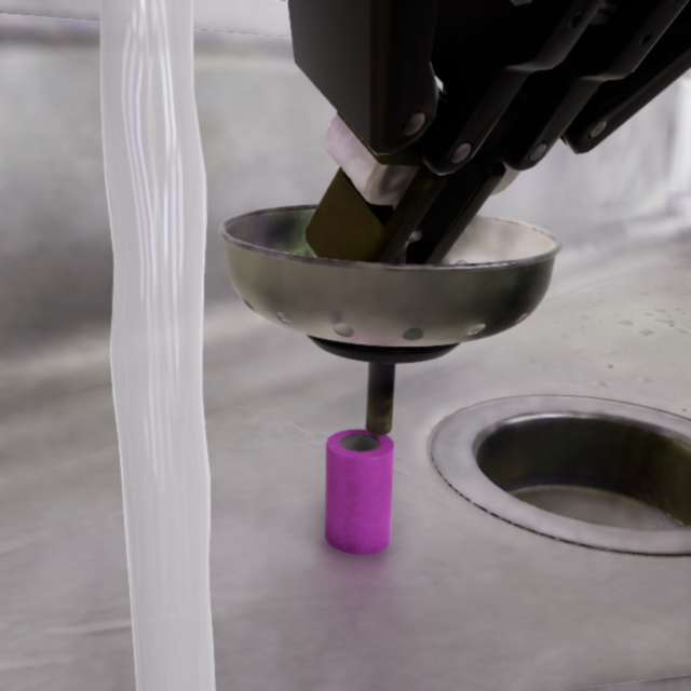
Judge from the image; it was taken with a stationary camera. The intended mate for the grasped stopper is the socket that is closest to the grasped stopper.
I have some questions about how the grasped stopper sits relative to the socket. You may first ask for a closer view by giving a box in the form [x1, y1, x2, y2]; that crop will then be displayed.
[290, 290, 480, 480]
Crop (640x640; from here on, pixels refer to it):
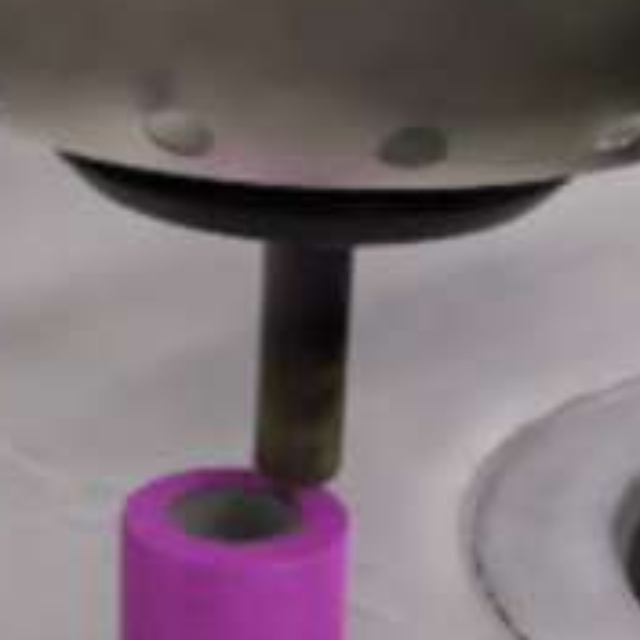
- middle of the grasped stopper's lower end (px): [296, 476]
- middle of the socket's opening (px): [235, 514]
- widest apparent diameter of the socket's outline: 120 px
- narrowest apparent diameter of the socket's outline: 52 px
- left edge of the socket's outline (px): [175, 512]
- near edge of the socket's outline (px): [234, 541]
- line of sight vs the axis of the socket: 65 degrees
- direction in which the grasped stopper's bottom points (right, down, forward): [-0.03, 0.95, 0.32]
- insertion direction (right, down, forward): [-0.02, 0.95, 0.31]
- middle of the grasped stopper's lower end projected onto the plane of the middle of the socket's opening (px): [295, 490]

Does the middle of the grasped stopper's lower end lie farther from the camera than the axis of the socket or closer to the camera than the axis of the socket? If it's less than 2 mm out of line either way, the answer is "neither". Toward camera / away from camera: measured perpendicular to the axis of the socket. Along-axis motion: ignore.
farther

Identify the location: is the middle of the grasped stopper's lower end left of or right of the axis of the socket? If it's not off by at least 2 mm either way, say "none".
right

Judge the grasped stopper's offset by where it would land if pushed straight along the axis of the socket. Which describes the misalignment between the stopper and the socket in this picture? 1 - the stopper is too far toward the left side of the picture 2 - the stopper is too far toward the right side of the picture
2

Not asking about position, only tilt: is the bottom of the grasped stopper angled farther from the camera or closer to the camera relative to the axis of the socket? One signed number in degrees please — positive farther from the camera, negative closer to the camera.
0

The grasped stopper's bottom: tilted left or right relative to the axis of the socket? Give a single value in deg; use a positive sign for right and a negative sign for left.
-1
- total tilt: 1 degree
